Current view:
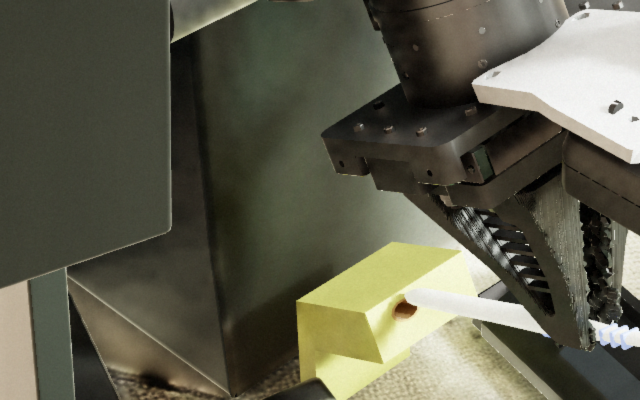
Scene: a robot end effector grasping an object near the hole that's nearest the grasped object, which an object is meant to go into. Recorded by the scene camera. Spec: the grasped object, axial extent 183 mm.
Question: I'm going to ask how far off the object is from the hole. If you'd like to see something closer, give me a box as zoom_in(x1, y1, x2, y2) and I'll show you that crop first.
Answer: zoom_in(380, 240, 480, 340)
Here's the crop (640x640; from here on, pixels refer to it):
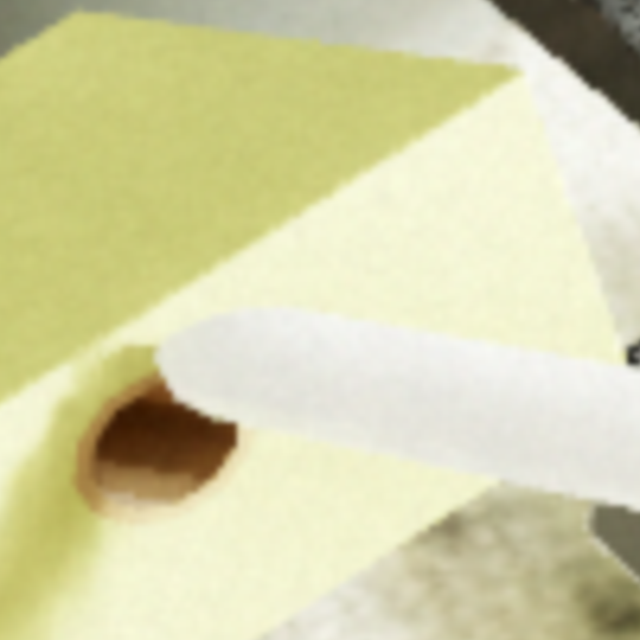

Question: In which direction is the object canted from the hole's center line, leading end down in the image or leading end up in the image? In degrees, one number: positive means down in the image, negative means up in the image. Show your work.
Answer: Leading end at (182, 350)
30 mm back along its center line: (512, 412)
If it were straight, that would be at (508, 401)
The difference has a component of 10.2 px down in the image
At about 17.91 px/mm, that's 10.2 / 17.91 = 0.6 mm
Its rear end leans asin(0.6 / 30) = 1° that way, so its leading end points up in the image
Final answer: -1

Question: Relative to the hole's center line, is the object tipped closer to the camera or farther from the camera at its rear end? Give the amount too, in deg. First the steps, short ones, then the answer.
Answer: If it were straight, the object would be seen about 38° from end-on
It's seen about 39° from end-on
Its rear end leans 39 - 38 = 1° farther from the camera, so its leading end points closer to the camera
Final answer: Farther, 1°

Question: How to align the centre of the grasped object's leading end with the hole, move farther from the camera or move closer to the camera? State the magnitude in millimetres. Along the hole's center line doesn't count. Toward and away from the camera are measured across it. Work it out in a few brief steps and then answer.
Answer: Leading end at (182, 350), hole at (165, 445)
Gap along the axis ≈ 2.6 mm
Pushed straight in, it lands at (155, 345)
Its miss has a component of 26.0 px closer to the camera
Scale that way ≈ 13.66 px/mm
Offset = 26.0 / 13.66 = 1.9 mm
Final answer: Farther, 1.9 mm

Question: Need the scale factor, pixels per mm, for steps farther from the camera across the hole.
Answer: 13.6

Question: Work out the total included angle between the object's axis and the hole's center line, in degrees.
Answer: 1°
